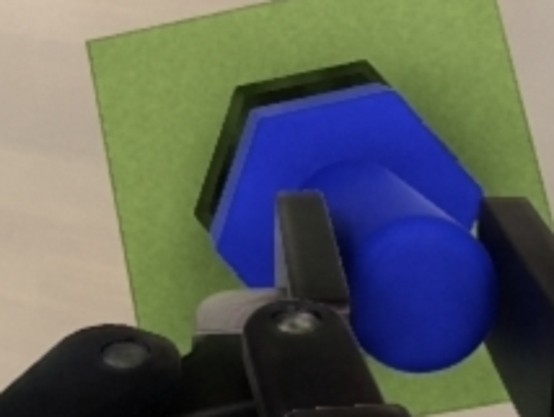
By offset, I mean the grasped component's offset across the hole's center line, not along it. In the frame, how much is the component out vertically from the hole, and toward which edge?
3.0 mm, toward the bottom edge

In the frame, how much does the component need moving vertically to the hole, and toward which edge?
3.0 mm, toward the top edge

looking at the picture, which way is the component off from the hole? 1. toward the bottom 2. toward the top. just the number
1

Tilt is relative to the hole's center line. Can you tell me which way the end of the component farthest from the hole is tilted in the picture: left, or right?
Right

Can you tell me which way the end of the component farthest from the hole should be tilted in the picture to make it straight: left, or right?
Left

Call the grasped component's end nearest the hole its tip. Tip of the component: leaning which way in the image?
Left

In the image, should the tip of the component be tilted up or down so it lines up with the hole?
down

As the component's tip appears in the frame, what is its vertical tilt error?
Tip tilted up

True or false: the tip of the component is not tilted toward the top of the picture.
False

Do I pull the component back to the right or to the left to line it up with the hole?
left
